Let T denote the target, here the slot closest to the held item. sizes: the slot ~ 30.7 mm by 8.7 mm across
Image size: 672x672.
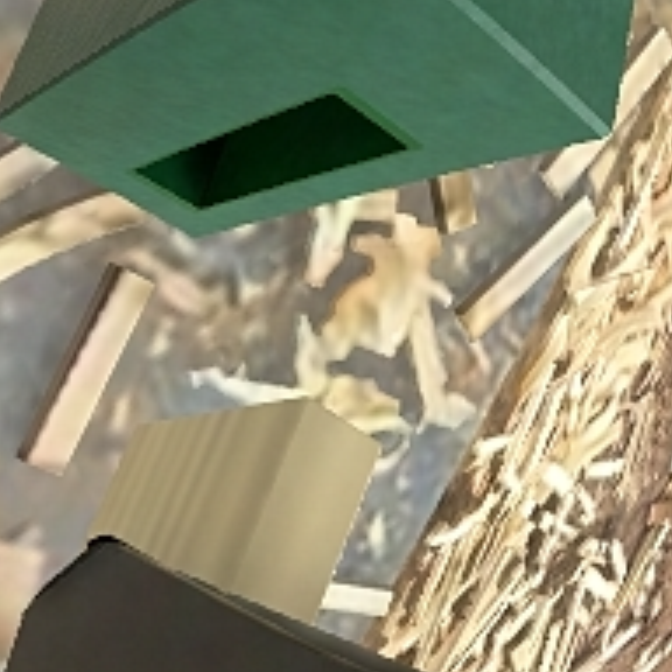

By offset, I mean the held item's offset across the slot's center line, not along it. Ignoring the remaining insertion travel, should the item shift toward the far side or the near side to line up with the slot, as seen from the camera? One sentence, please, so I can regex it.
It should shift toward the near side.
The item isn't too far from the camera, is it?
Yes, it is.
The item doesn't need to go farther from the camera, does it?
No, it doesn't.
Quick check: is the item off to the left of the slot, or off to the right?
It's off to the right.
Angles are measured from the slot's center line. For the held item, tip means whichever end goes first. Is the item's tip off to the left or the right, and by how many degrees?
The right, 5°
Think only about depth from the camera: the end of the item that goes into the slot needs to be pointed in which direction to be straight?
Toward the camera
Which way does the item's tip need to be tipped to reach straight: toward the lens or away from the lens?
Toward the lens, by 4°.
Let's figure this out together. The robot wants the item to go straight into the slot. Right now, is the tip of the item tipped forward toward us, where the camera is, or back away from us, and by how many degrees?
Back away from us, 4 degrees.
